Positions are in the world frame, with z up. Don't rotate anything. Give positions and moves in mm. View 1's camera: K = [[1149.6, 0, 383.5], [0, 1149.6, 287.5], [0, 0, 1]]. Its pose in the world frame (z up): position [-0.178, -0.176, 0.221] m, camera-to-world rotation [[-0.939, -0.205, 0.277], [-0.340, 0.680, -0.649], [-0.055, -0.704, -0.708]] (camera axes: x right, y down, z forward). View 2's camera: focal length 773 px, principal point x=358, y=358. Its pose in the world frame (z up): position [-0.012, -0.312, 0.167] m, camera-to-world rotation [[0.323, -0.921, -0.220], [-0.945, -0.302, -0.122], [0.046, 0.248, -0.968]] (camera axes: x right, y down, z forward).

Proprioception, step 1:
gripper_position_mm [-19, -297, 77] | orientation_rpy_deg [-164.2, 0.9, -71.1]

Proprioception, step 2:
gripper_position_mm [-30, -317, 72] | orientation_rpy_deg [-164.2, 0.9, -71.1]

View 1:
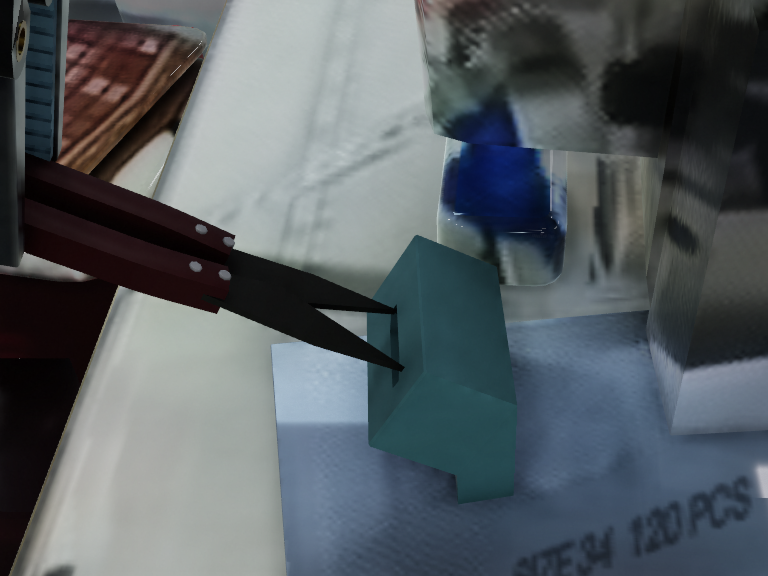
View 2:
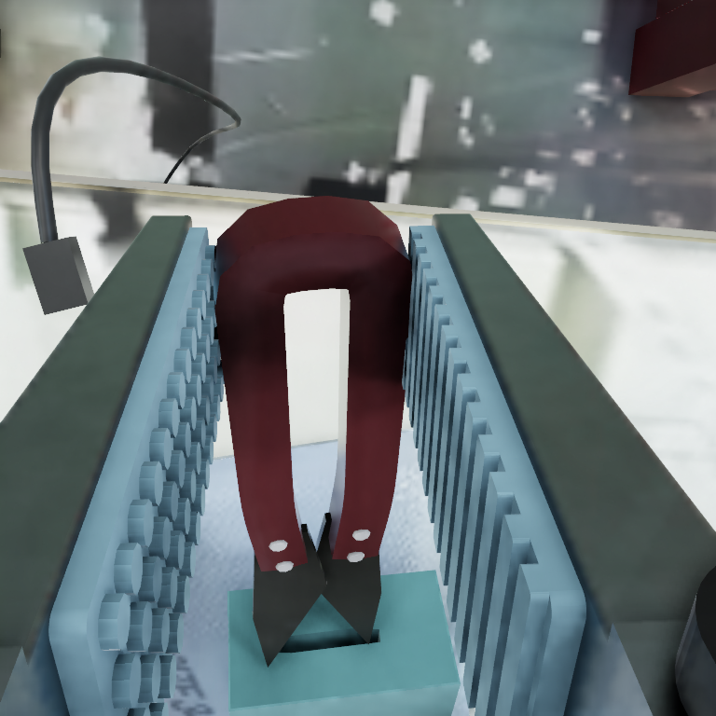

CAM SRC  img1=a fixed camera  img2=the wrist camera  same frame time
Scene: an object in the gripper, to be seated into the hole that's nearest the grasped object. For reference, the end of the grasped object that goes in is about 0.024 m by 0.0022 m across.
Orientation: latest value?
[-164.2, 0.9, -71.1]
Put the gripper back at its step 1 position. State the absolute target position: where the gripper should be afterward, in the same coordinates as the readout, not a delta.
[-19, -297, 77]
